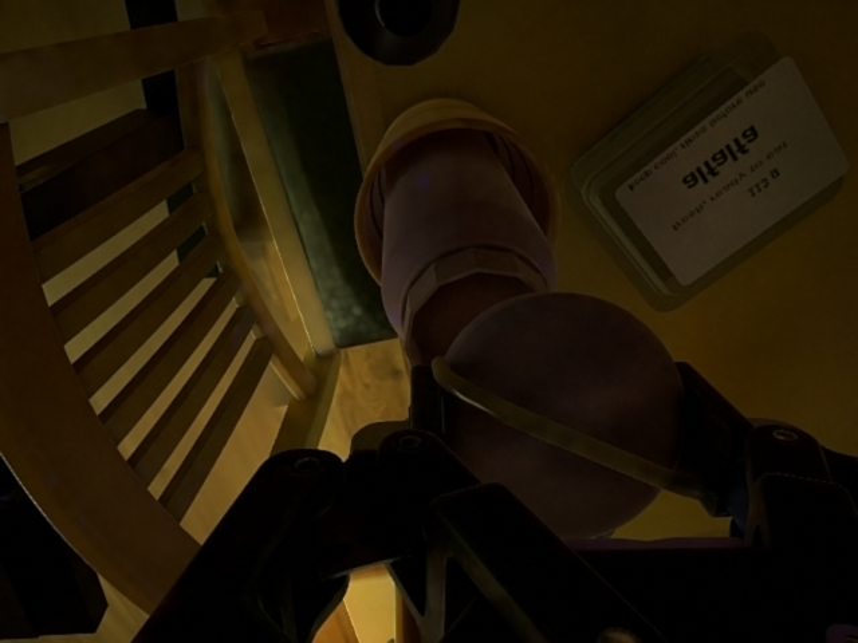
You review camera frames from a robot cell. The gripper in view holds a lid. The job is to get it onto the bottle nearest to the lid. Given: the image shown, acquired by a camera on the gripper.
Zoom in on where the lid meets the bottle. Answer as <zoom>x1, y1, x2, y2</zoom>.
<zoom>260, 90, 790, 620</zoom>
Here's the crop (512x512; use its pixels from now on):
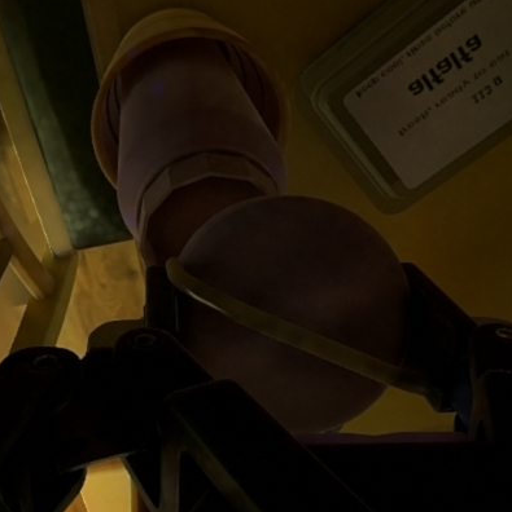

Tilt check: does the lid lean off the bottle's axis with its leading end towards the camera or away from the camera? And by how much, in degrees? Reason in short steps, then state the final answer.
Leading end at (277, 305)
30 mm back along its center line: (306, 331)
If it were straight, that would be at (305, 383)
The difference has a component of 41.0 px towards the camera
At about 3.38 px/mm, that's 41.0 / 3.38 = 12.1 mm
Its back end leans asin(12.1 / 30) = 24° that way, so its leading end points away from the camera
So: away, 24 degrees

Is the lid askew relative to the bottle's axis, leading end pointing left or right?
left

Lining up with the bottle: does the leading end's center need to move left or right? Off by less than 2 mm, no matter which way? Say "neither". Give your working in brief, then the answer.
Leading end at (277, 305), bottle at (215, 241)
Gap along the axis ≈ 49.8 mm
Pushed straight on, it lands at (246, 219)
Its miss has a component of 35.9 px right
Scale that way ≈ 2.91 px/mm
Offset = 35.9 / 2.91 = 12.3 mm
So: left

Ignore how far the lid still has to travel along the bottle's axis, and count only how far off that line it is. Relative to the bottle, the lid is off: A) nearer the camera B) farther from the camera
A

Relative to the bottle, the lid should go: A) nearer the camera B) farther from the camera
B
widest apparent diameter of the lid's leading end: 221 px
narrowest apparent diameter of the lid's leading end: 215 px
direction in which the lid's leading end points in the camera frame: [-0.03, -0.06, 1.00]
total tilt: 25 degrees
